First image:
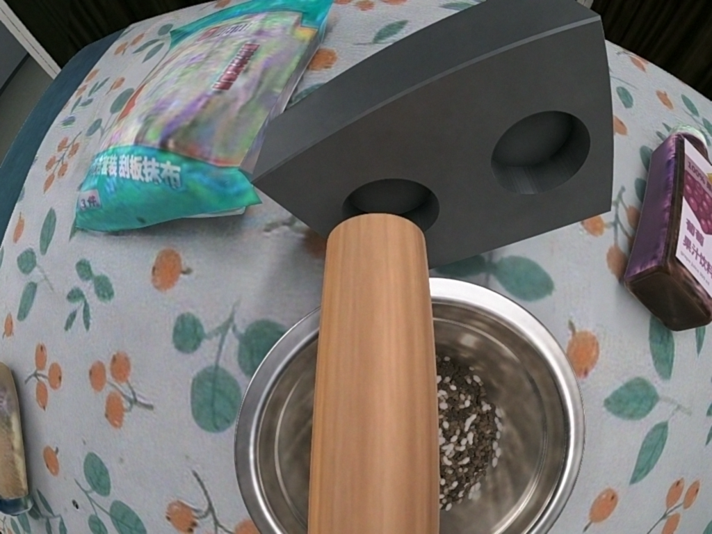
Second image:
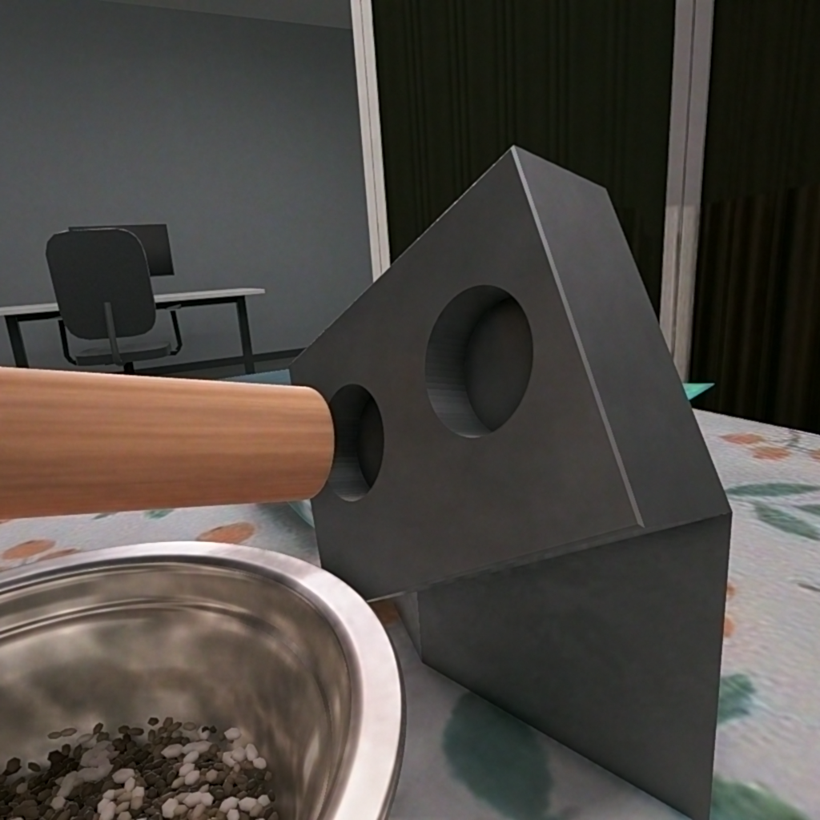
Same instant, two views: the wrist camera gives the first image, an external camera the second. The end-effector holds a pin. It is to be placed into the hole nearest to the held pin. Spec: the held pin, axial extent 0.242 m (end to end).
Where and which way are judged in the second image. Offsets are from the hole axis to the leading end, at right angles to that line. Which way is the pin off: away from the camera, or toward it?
away
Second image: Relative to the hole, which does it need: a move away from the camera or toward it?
toward
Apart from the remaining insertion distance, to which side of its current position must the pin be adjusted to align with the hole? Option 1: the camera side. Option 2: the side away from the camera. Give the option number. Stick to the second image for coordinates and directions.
1
